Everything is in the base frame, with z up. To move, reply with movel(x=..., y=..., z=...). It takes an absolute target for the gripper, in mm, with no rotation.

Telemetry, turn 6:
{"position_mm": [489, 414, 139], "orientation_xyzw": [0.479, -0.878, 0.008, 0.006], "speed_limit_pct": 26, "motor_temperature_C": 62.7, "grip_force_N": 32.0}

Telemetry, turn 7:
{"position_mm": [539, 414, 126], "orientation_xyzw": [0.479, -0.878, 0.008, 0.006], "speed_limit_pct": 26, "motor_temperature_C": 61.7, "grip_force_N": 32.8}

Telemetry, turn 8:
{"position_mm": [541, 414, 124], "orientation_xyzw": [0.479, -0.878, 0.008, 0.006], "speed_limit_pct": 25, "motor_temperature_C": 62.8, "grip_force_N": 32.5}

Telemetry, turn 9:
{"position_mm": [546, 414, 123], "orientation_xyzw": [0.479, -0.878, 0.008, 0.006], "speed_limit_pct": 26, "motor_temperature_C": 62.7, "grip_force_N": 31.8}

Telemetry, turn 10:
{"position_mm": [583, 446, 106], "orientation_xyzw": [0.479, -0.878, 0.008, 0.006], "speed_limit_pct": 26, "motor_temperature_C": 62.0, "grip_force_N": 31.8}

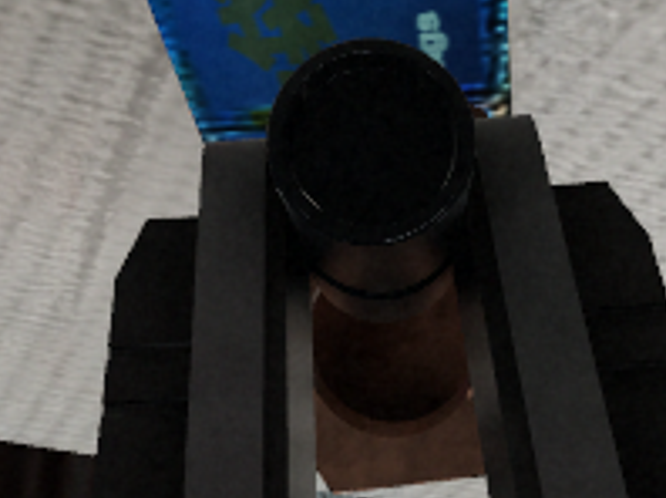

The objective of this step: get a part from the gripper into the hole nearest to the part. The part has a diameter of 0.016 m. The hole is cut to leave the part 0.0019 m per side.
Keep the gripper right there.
movel(x=583, y=446, z=106)

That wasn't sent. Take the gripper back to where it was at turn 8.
movel(x=541, y=414, z=124)
